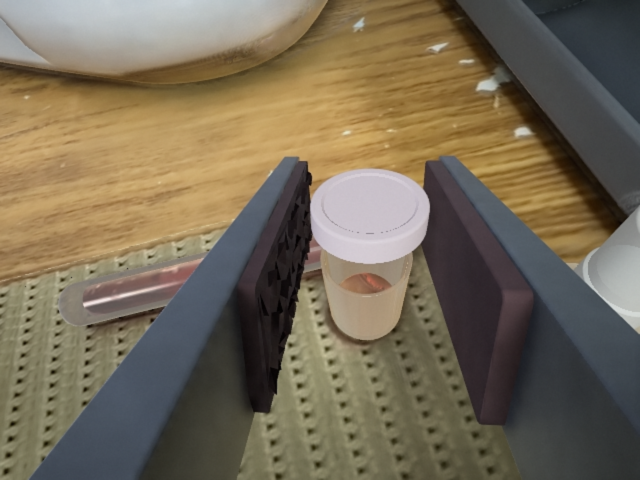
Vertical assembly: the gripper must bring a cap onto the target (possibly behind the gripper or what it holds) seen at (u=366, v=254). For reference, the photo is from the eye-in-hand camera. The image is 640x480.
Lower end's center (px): (368, 222)
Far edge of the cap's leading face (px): (369, 187)
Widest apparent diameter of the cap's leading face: 116 px
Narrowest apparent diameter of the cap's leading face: 76 px
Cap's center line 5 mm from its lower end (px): (368, 203)
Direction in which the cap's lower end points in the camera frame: [0.06, 0.72, 0.69]
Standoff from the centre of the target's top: 13 mm
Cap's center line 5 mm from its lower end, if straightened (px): (368, 208)
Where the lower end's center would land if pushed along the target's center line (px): (367, 254)
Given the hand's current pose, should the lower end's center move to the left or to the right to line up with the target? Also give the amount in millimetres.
0 mm
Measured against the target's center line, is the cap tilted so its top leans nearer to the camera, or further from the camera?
Further
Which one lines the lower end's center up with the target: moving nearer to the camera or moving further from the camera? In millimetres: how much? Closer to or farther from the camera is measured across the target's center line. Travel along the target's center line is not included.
0 mm
